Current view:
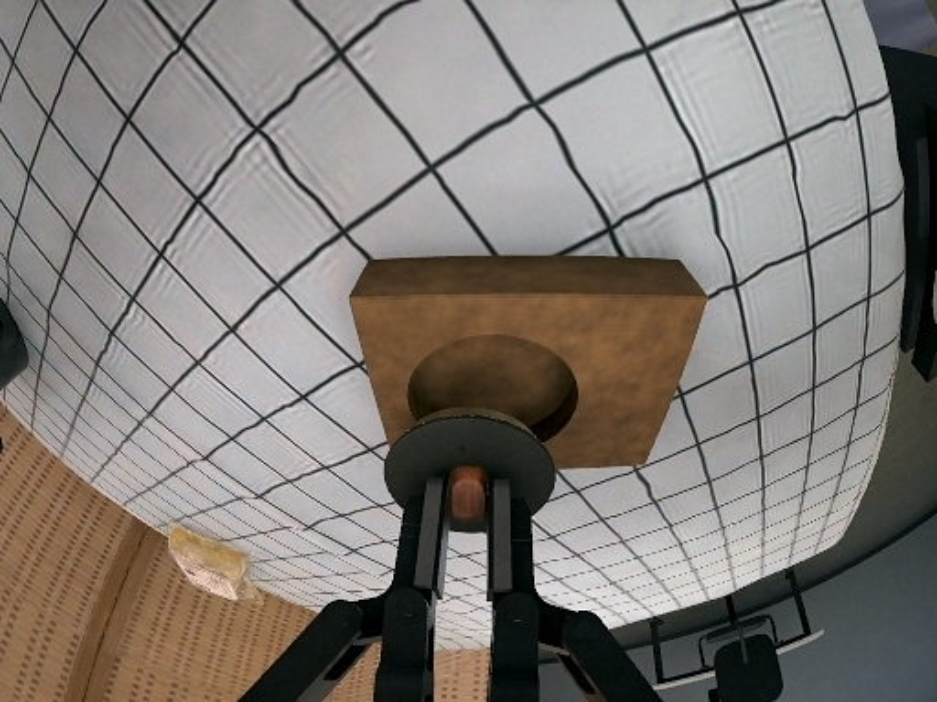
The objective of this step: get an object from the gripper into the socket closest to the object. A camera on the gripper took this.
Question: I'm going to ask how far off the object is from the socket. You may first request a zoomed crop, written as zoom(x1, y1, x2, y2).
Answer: zoom(350, 250, 700, 600)
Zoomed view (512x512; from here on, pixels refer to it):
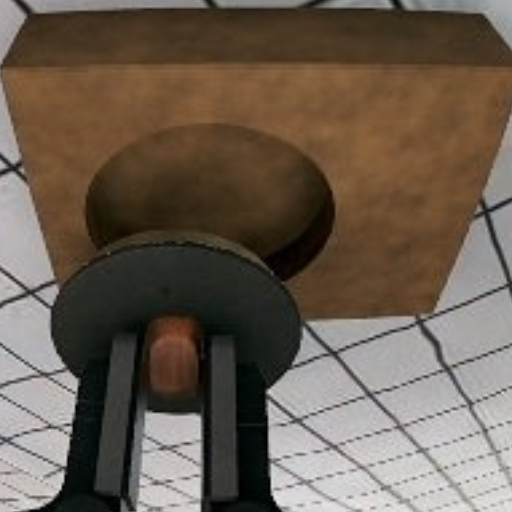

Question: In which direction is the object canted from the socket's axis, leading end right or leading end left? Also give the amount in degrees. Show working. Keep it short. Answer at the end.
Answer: Leading end at [176, 310]
20 mm back along its center line: [173, 372]
If it were straight, that would be at [173, 380]
The difference has a component of 0.5 px right
At about 4.41 px/mm, that's 0.5 / 4.41 = 0.1 mm
Its back end leans asin(0.1 / 20) = 0° that way
So: 0°

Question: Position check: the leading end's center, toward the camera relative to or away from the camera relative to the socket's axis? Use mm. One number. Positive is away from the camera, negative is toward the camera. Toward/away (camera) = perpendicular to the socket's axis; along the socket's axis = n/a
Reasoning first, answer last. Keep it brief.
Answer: Leading end at [176, 310], socket at [209, 224]
Gap along the axis ≈ 13.8 mm
Pushed straight in, it lands at [179, 268]
Its miss has a component of 44.5 px away from the camera
Scale that way ≈ 2.59 px/mm
Offset = 44.5 / 2.59 = 17.2 mm
So: 17.2

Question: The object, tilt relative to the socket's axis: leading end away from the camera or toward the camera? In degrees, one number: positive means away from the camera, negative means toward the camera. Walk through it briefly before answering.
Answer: Leading end at [176, 310]
20 mm back along its center line: [173, 372]
If it were straight, that would be at [173, 380]
The difference has a component of 7.0 px toward the camera
At about 2.09 px/mm, that's 7.0 / 2.09 = 3.3 mm
Its back end leans asin(3.3 / 20) = 9° that way, so its leading end points away from the camera
So: 9

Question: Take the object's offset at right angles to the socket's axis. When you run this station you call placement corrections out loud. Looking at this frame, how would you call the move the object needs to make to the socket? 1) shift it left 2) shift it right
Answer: 2

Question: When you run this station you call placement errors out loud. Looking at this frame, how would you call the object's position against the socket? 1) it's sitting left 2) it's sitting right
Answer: 1
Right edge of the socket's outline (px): [333, 226]
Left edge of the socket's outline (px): [84, 219]
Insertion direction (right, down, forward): [0.05, -0.63, 0.77]
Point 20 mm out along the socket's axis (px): [209, 289]
